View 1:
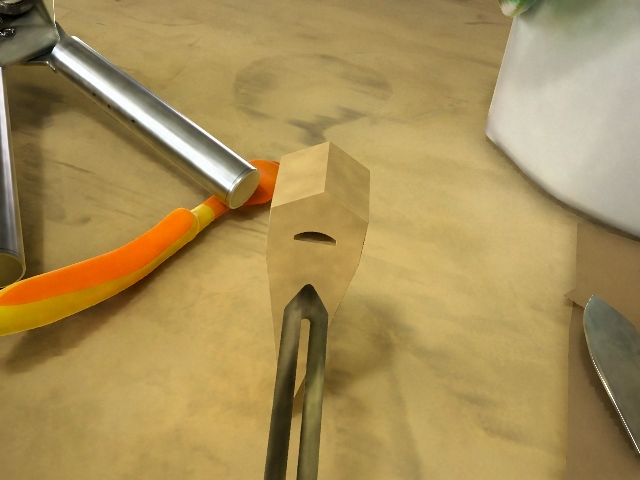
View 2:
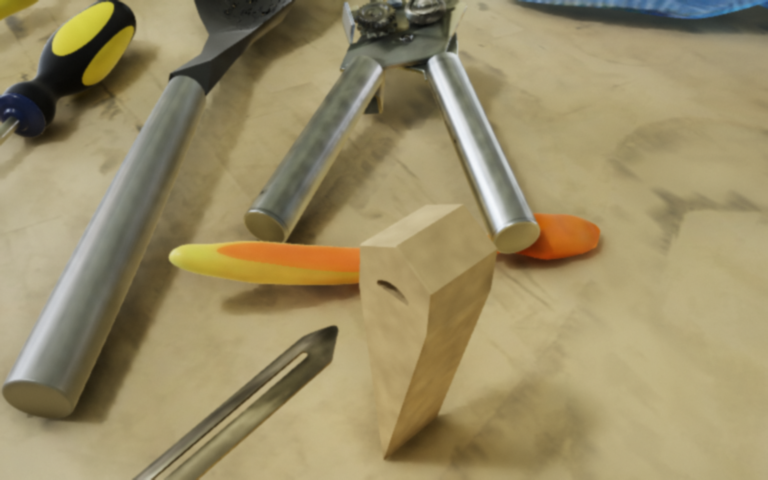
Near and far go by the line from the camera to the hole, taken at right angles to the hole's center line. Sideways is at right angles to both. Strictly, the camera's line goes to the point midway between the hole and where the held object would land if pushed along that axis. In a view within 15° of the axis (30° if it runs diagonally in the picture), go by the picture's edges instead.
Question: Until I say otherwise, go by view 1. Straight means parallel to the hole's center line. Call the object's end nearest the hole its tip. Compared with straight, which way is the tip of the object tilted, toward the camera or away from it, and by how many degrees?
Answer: Toward the camera, 12°
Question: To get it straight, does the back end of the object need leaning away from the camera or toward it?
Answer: Toward the camera
